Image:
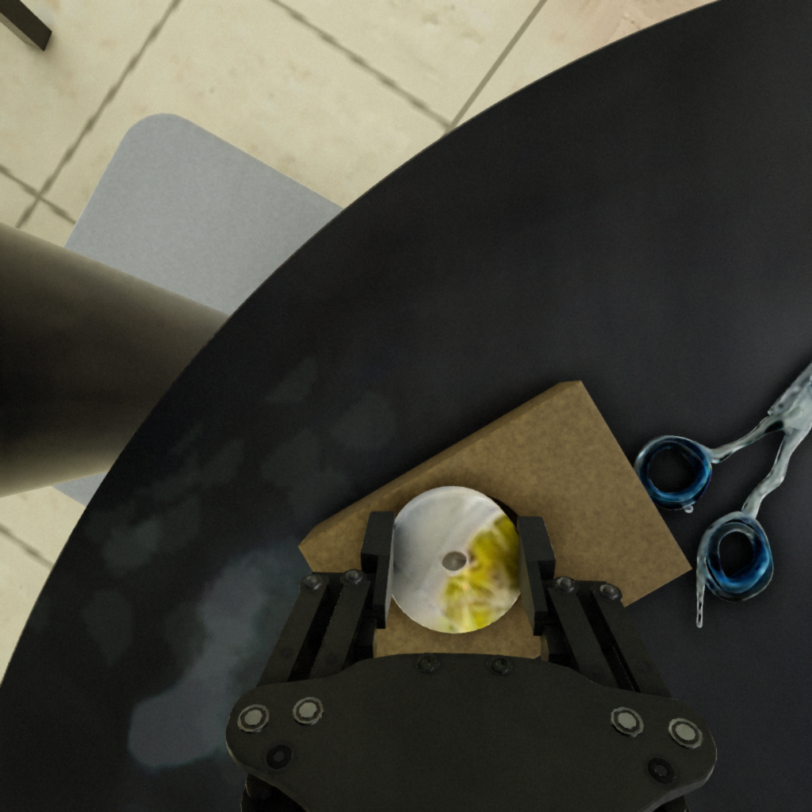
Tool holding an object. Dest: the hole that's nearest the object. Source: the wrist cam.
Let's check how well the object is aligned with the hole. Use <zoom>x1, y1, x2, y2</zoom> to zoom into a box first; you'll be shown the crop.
<zoom>330, 390, 660, 720</zoom>
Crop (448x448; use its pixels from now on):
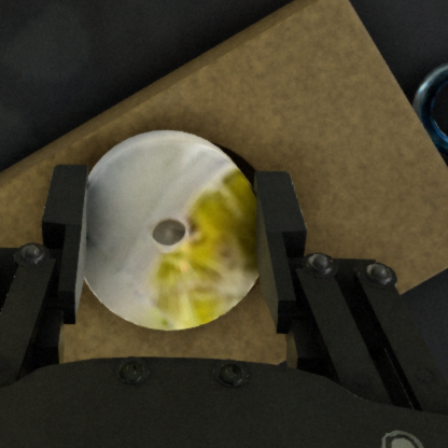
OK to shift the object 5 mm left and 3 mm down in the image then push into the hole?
No. That move goes the wrong way. Move the object 5 mm right and 3 mm down in the image. Then slide it straight in.
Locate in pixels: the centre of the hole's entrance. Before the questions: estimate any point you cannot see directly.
(188, 228)
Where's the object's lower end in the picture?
(166, 217)
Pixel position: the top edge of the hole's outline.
(189, 138)
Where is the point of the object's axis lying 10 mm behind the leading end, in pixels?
(168, 227)
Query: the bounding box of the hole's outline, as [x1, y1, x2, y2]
[99, 139, 278, 315]
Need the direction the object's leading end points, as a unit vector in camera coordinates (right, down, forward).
[0.03, 0.00, 1.00]
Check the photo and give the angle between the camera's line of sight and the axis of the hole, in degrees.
15.1
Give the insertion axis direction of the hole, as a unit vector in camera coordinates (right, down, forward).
[0.03, -0.02, 1.00]
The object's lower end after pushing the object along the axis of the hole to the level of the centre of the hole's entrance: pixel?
(166, 216)
